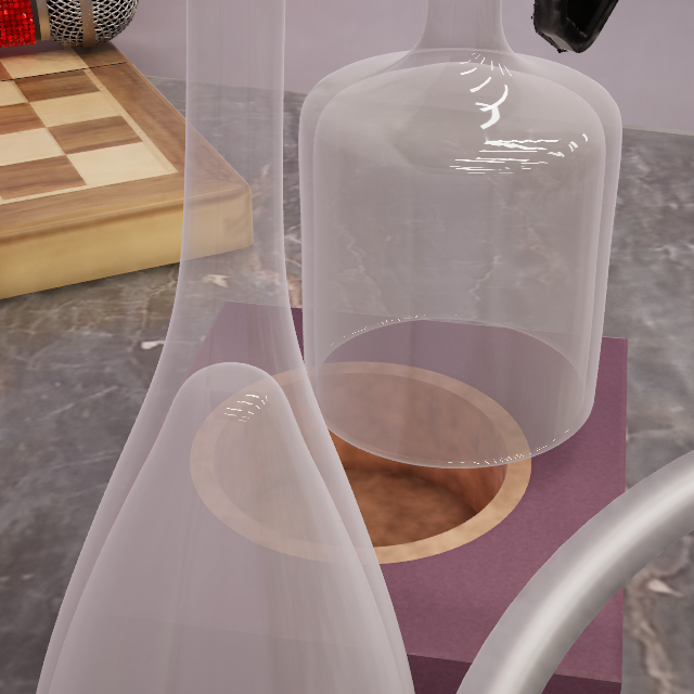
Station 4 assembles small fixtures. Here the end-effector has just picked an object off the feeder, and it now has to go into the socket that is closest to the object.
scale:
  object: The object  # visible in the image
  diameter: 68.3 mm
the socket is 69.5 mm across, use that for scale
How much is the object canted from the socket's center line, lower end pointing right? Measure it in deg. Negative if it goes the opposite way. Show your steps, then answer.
Lower end at (448, 386)
50 mm back along its center line: (456, 191)
If it were straight, that would be at (458, 193)
The difference has a component of 1.5 px left
At about 4.61 px/mm, that's 1.5 / 4.61 = 0.3 mm
Its top leans asin(0.3 / 50) = 0° that way
Answer: 0

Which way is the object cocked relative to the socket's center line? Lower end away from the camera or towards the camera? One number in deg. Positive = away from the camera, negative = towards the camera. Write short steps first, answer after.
Lower end at (448, 386)
50 mm back along its center line: (456, 191)
If it were straight, that would be at (458, 193)
The difference has a component of 1.8 px away from the camera
At about 1.96 px/mm, that's 1.8 / 1.96 = 0.9 mm
Its top leans asin(0.9 / 50) = 1° that way, so its lower end points towards the camera
Answer: -1

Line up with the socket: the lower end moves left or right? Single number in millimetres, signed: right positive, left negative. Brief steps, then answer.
Lower end at (448, 386), socket at (360, 452)
Gap along the axis ≈ 13.6 mm
Pushed straight in, it lands at (446, 433)
Its miss has a component of 85.6 px right
Scale that way ≈ 4.18 px/mm
Offset = 85.6 / 4.18 = 20.5 mm
Answer: -20.5

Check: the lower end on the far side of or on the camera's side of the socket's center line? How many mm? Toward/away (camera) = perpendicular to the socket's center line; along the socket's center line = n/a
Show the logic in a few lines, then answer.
Lower end at (448, 386), socket at (360, 452)
Gap along the axis ≈ 13.6 mm
Pushed straight in, it lands at (446, 433)
Its miss has a component of 21.5 px away from the camera
Scale that way ≈ 2.44 px/mm
Offset = 21.5 / 2.44 = 8.8 mm
Answer: far side, 8.8 mm

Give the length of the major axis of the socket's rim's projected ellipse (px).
294 px

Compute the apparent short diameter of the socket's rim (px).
174 px

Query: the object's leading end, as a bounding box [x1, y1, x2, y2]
[306, 316, 593, 469]

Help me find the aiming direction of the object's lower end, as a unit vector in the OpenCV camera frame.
[0.00, 0.86, 0.51]
